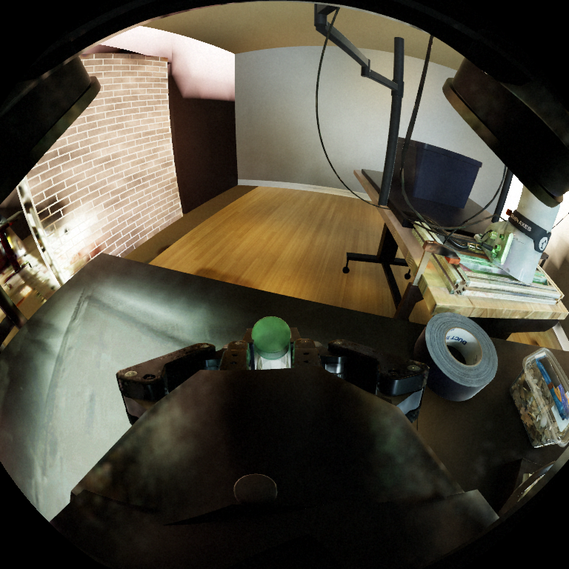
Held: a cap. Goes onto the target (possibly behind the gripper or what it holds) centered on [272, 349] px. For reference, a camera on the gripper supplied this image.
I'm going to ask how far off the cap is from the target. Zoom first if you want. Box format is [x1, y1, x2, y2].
[240, 290, 340, 390]
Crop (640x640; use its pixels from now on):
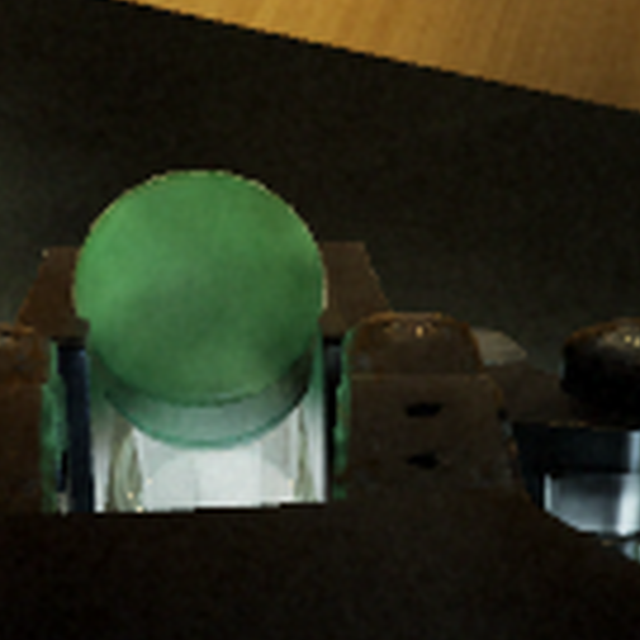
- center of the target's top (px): x=209, y=385
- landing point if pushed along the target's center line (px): x=207, y=374
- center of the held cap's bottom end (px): x=205, y=346
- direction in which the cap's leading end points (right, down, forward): [-0.02, 0.51, 0.86]
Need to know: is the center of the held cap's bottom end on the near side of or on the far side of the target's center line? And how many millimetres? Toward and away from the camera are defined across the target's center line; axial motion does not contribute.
far side, 1.6 mm
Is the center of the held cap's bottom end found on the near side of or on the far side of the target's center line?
far side
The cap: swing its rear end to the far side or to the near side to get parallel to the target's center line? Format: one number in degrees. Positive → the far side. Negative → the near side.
20
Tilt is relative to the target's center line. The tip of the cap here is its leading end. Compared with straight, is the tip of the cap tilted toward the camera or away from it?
The tip is tilted 20° away from the camera.
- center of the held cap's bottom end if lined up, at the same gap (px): x=207, y=357
